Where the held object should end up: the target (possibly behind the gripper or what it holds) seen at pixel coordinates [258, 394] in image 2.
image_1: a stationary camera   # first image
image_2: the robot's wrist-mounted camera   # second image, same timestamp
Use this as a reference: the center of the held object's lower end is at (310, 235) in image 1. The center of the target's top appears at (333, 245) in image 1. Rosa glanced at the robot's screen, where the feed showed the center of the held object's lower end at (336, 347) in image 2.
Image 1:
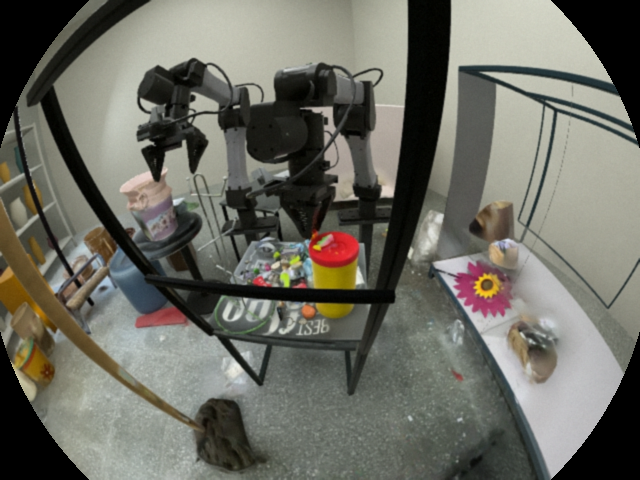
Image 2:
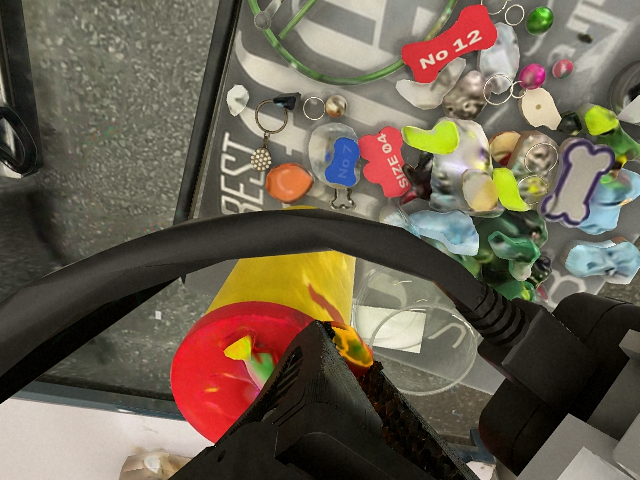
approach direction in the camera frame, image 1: [0.05, 0.82, 0.57]
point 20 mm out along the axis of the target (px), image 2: (248, 428)
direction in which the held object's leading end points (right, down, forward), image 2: [0.09, -0.40, 0.91]
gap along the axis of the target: 3.8 mm
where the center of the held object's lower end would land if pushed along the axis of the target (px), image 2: (337, 342)
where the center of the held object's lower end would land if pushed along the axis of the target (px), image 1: (310, 237)
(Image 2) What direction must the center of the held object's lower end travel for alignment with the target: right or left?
left
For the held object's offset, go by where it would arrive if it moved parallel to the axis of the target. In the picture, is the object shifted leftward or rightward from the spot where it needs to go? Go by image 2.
It's shifted rightward.
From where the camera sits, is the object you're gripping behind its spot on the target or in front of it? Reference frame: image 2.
In front
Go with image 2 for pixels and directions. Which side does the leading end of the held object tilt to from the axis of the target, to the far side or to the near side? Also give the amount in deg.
0°
